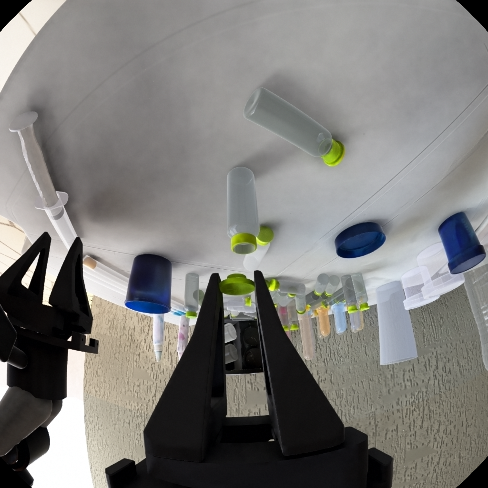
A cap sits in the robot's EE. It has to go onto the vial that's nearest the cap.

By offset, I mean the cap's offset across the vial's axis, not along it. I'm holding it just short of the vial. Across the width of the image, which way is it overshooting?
To the left.
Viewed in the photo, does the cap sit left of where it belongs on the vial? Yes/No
Yes
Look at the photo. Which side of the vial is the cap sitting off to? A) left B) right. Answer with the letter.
A
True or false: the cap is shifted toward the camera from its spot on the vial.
True
